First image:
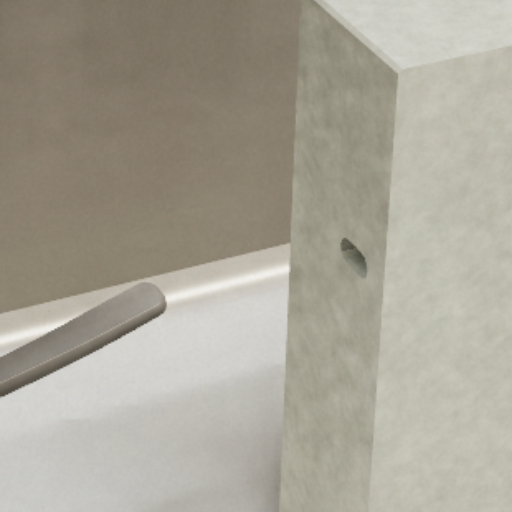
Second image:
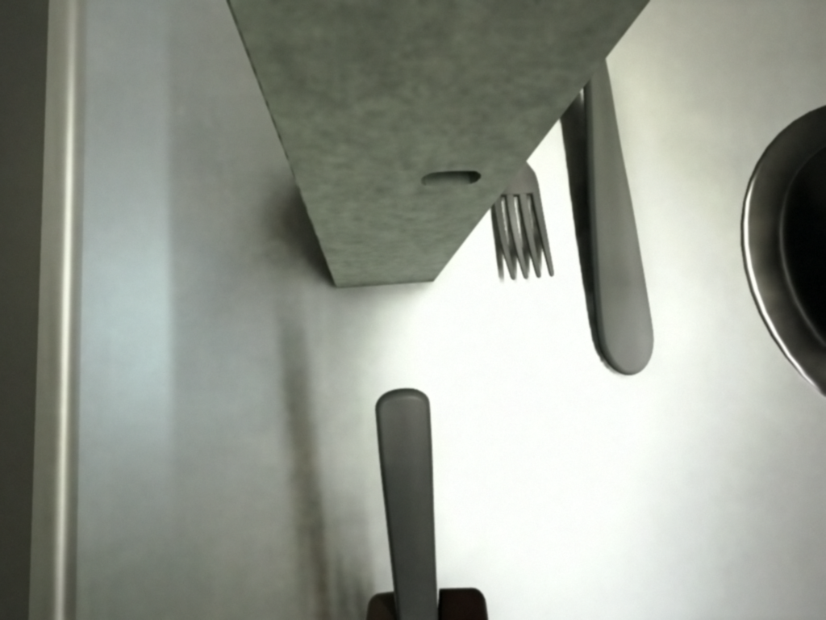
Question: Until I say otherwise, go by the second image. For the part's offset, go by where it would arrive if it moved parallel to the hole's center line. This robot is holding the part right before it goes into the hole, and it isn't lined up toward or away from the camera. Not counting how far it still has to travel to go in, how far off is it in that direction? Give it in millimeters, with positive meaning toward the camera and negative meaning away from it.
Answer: -2.5 mm

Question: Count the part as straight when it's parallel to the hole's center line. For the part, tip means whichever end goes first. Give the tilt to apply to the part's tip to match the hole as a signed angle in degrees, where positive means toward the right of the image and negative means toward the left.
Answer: -3°

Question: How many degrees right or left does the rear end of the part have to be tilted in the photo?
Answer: 3° right.

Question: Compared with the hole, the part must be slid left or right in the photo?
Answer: Right

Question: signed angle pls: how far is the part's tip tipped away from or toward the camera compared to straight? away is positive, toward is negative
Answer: -17°
